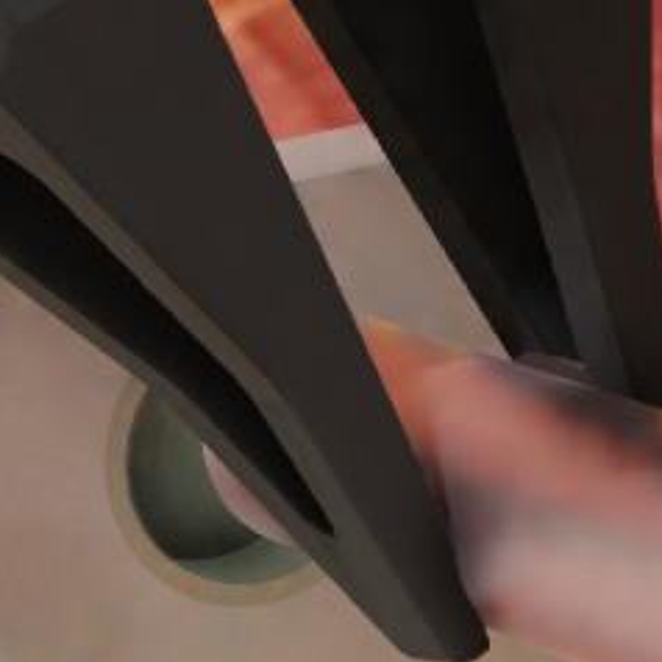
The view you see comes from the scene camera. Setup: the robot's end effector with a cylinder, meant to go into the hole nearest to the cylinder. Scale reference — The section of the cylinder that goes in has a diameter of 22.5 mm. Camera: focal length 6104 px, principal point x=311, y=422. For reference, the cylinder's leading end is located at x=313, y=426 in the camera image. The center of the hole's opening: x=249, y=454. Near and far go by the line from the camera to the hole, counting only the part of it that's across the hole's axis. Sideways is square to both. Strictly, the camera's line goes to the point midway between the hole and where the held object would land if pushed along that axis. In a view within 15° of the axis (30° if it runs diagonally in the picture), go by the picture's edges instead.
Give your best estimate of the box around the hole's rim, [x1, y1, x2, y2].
[126, 324, 371, 584]

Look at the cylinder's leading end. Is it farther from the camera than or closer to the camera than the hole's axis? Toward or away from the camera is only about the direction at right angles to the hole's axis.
closer

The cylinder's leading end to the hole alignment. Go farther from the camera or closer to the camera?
farther

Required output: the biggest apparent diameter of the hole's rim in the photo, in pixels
265

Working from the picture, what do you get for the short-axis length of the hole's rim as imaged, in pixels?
241

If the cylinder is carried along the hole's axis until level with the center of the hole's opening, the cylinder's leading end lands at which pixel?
x=217, y=386

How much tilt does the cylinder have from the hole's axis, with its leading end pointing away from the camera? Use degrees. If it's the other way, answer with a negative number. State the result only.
-1

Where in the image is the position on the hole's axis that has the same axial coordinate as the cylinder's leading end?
x=346, y=497
